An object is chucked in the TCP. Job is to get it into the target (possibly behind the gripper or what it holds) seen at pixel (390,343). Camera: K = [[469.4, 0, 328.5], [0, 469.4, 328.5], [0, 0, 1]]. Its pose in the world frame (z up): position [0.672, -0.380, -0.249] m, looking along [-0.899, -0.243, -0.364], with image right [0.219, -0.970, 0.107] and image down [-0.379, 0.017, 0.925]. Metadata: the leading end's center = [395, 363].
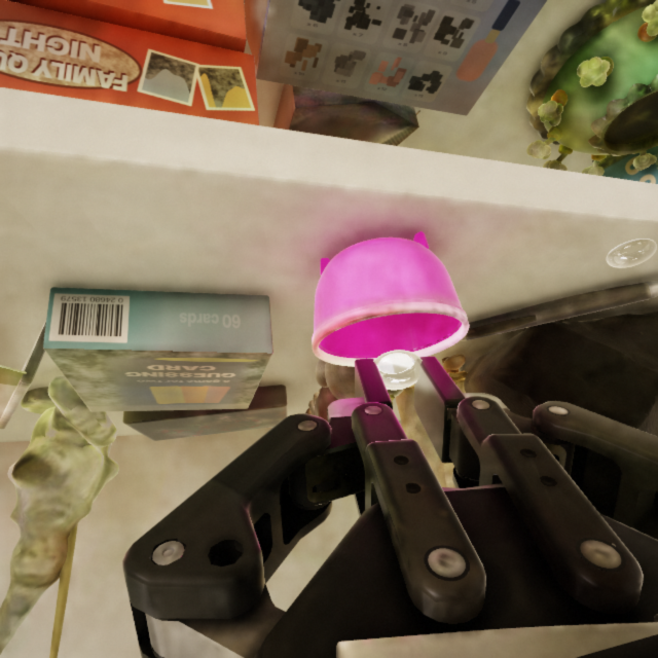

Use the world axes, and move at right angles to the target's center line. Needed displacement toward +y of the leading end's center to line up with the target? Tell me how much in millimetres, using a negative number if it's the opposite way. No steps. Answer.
0.5
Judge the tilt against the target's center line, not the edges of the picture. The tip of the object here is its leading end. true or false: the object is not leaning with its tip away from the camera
false
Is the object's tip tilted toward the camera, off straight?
No.
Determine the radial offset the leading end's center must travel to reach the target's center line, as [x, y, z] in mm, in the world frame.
[-0.4, 0.5, 0.0]
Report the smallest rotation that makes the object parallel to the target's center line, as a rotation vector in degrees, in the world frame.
[7, -20, 0]
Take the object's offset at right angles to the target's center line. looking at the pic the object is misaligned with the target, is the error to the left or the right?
to the right
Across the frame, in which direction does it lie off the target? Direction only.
right
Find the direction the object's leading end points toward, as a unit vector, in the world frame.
[-0.34, -0.12, -0.93]
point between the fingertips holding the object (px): [394, 382]
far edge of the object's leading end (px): [397, 378]
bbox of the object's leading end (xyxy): [369, 347, 420, 378]
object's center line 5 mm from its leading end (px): [397, 374]
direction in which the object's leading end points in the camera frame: [-0.06, -0.74, 0.67]
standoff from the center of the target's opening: 8.1 mm
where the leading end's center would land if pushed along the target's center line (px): [391, 342]
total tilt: 21 deg
